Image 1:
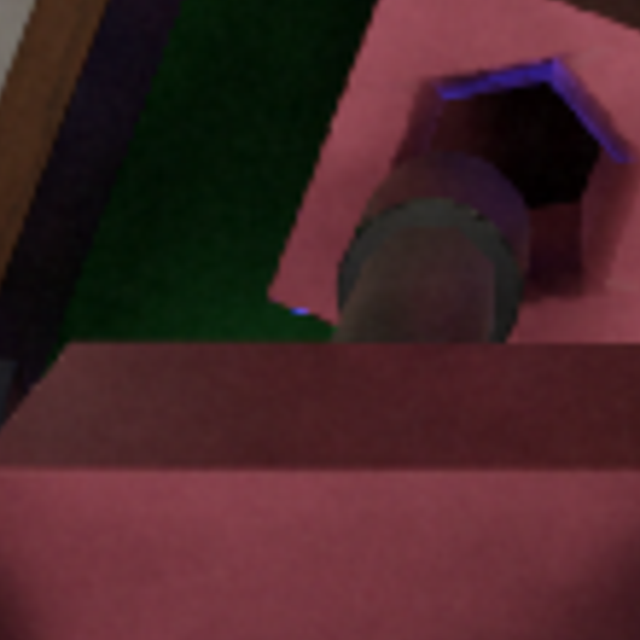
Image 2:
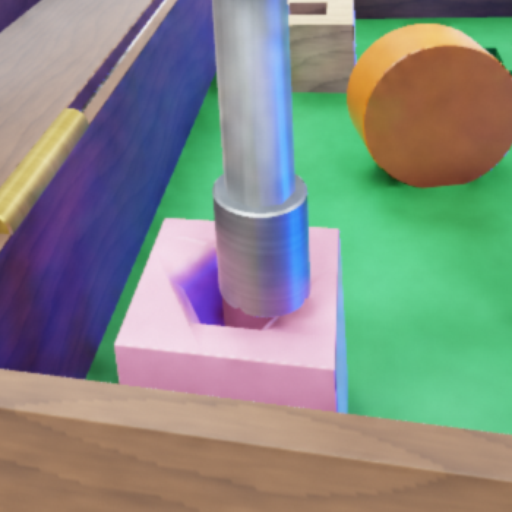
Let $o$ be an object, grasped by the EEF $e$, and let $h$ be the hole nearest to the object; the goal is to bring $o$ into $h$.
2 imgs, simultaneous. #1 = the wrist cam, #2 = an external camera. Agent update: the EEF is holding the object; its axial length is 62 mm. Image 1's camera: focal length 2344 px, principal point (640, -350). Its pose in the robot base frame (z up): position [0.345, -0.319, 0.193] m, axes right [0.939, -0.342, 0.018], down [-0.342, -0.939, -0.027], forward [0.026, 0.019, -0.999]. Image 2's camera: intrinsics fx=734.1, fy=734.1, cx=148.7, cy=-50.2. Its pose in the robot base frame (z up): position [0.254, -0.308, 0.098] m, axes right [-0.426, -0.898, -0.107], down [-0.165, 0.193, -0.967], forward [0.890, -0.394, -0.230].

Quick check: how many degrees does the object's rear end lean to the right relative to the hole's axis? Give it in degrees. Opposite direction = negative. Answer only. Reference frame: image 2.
1
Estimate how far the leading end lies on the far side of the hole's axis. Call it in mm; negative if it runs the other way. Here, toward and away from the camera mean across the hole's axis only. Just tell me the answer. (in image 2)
-3.8
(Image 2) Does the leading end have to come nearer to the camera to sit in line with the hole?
no
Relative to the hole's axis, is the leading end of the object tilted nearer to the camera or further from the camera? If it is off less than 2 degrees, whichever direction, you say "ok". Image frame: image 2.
ok
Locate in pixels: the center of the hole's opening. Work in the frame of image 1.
(511, 187)
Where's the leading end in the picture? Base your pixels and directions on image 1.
(446, 235)
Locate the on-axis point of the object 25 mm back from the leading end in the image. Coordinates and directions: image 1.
(412, 344)
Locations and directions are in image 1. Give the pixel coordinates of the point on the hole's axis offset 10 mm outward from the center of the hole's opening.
(505, 218)
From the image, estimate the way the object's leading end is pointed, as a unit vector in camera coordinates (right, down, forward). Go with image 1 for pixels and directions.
[-0.01, 0.00, 1.00]
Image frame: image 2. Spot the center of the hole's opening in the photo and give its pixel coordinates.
(236, 280)
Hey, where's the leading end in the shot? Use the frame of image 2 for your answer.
(264, 286)
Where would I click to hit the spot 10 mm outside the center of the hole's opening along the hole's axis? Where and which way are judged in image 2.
(230, 213)
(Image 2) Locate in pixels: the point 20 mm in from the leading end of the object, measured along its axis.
(256, 142)
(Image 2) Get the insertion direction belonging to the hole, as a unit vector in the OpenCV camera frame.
[0.11, 0.97, 0.23]
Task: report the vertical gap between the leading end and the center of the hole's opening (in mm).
2.0 mm
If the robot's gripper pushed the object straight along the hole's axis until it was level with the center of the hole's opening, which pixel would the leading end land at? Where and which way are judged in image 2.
(265, 299)
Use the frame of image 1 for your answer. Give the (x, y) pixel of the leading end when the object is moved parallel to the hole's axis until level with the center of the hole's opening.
(448, 229)
